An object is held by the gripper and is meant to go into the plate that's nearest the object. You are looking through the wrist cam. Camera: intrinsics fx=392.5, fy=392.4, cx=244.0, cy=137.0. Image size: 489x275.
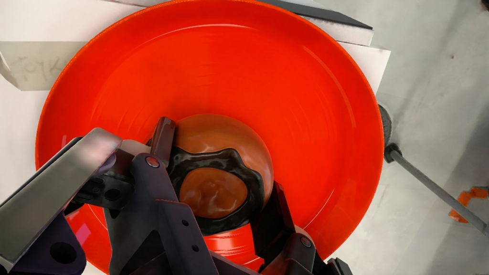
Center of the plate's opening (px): [217, 177]
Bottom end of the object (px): [209, 167]
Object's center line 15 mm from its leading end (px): [211, 183]
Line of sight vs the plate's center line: 32.3°
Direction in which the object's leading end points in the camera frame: [-0.13, -0.44, 0.89]
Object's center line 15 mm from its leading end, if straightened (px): [211, 183]
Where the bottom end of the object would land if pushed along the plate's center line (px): [209, 160]

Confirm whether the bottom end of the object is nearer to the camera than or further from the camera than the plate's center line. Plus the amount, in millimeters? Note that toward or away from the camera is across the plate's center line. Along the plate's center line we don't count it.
Nearer, 11 mm

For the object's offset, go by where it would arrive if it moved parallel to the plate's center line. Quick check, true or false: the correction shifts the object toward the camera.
False
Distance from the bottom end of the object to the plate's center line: 12 mm
